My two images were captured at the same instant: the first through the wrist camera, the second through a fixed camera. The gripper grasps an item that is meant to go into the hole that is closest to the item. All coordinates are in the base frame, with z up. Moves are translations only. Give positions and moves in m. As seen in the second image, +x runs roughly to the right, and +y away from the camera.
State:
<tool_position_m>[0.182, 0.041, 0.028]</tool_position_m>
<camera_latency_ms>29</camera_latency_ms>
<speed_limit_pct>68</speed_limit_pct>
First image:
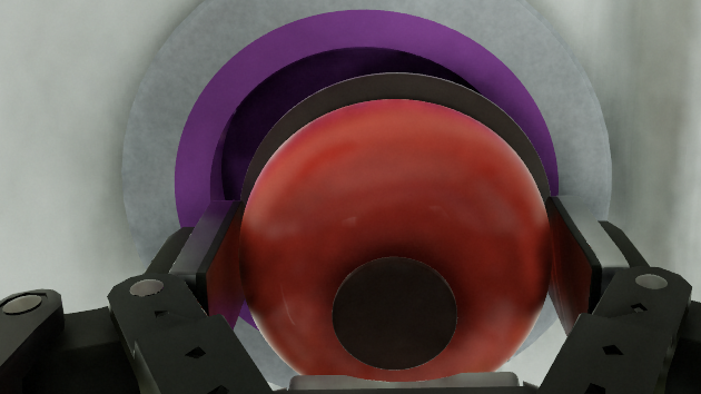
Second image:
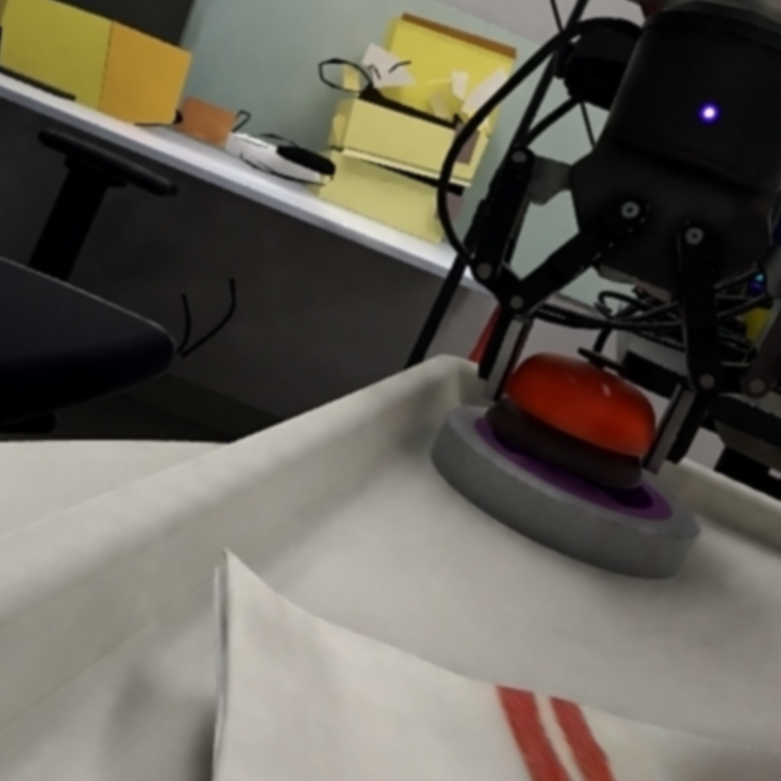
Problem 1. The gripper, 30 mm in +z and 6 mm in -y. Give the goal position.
[0.182, 0.035, 0.058]
